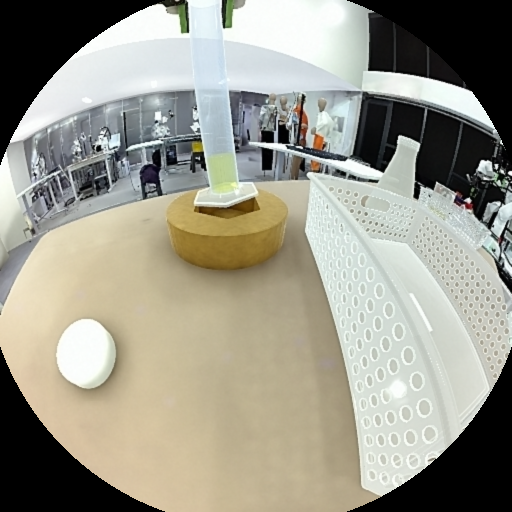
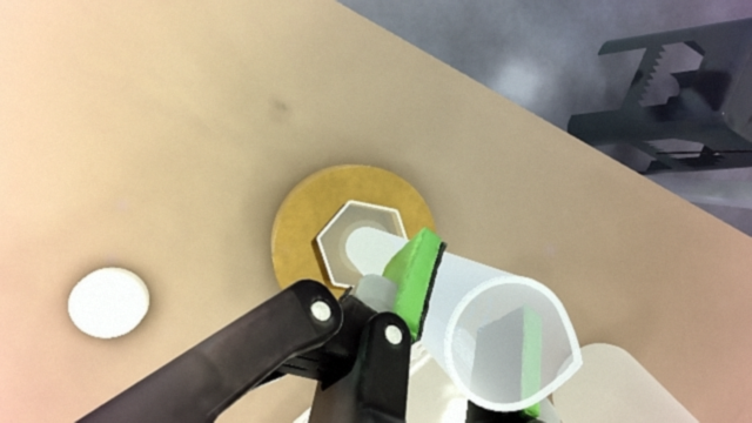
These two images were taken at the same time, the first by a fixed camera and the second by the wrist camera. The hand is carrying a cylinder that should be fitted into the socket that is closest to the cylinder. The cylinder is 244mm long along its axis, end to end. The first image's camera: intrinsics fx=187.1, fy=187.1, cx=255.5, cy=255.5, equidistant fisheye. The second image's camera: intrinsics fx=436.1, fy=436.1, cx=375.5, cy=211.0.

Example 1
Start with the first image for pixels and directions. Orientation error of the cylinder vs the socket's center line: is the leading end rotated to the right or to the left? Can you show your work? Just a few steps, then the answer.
Leading end at (225, 194)
50 mm back along its center line: (219, 150)
If it were straight, that would be at (226, 150)
The difference has a component of 7.0 px to the left
At about 0.98 px/mm, that's 7.0 / 0.98 = 7.1 mm
Its rear end leans asin(7.1 / 50) = 8° that way, so its leading end points to the right
Answer: Right
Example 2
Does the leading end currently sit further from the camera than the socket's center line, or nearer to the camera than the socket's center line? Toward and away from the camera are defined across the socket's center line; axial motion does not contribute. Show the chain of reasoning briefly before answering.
The first image: leading end at (225, 194), socket at (226, 202)
The second image: leading end at (365, 246), socket at (358, 250)
Let g be the gap along the axis, d the offset away from the first image's camera, and s the offset to the right in the first image
s ≈ -0.9 mm
In the first image it looks 9.6 mm out along the axis: 0.92 g + 0.38 d = 9.6
In the second image it looks -5.4 mm across the axis (down is positive): -1.0 d - 0.03 s = -5.4
Solving: g = 8.2 mm, d = 5.4 mm
Answer: Further
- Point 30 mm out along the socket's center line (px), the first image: (226, 176)
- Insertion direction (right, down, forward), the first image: [-0.07, 0.78, 0.62]
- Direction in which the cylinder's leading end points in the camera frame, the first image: [0.08, 0.78, 0.62]
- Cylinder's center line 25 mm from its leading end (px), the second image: (369, 249)
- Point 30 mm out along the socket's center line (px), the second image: (367, 258)
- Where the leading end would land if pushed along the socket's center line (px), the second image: (362, 244)
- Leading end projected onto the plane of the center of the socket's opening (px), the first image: (225, 201)
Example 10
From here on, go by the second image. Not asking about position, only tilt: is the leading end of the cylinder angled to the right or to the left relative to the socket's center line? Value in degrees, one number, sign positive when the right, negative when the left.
5
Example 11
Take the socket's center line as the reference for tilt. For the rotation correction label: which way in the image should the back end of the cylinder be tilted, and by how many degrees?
Right, 5°
